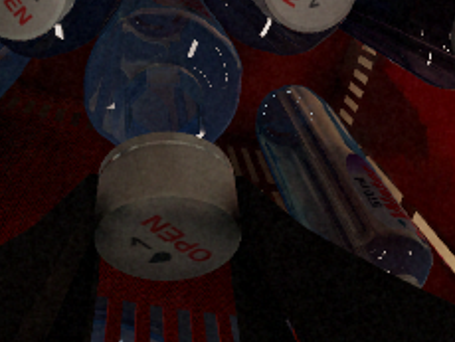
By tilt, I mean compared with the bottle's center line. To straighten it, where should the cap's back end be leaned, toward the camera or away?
It should be leaned toward the camera.

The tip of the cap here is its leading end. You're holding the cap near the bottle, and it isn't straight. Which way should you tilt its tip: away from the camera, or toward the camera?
away

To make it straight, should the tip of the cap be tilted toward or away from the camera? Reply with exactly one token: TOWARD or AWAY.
AWAY
